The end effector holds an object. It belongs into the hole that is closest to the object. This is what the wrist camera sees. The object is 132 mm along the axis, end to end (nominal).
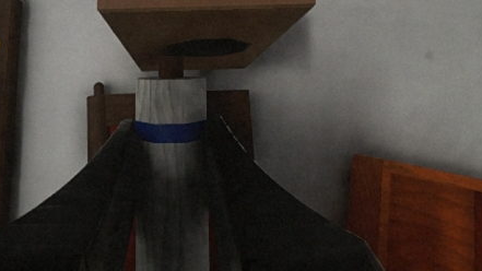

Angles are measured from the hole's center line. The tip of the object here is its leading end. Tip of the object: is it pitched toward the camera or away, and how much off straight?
Toward, 10°

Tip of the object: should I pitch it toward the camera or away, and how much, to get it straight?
Away, 10°

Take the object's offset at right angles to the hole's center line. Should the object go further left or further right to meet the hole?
right

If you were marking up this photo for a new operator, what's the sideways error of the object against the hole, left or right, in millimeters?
Left, 13 mm

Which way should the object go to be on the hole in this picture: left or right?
right
